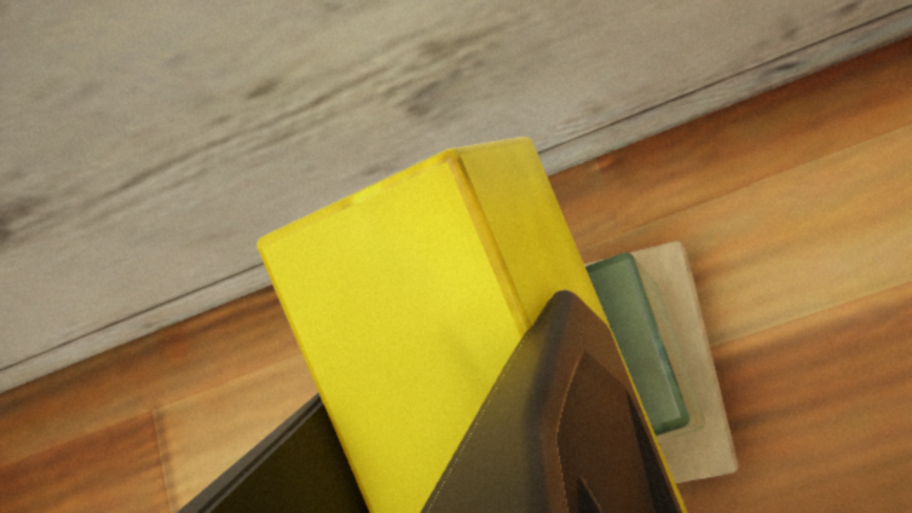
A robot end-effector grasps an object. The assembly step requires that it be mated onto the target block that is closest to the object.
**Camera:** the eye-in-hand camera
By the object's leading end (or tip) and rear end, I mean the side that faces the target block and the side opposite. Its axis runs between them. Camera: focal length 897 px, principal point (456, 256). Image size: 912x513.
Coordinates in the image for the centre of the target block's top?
(570, 363)
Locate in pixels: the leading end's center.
(523, 363)
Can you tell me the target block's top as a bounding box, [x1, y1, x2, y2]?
[461, 246, 693, 481]
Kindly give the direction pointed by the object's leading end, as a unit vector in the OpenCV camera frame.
[0.37, -0.17, 0.91]
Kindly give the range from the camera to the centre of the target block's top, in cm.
14.4 cm
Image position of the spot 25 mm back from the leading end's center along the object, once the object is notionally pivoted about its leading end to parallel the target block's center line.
(466, 347)
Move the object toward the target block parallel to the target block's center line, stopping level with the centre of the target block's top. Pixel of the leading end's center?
(547, 370)
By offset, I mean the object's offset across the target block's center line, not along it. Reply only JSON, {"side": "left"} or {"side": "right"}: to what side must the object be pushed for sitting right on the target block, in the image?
{"side": "right"}
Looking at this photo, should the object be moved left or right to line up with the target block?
It should be moved right.
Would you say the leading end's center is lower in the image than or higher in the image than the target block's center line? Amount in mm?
lower, 1 mm
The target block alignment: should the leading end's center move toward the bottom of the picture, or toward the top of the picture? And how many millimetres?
up, 1 mm
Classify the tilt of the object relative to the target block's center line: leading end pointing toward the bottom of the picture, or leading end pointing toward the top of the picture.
up
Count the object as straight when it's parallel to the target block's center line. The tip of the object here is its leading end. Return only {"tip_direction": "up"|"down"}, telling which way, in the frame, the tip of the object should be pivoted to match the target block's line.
{"tip_direction": "down"}
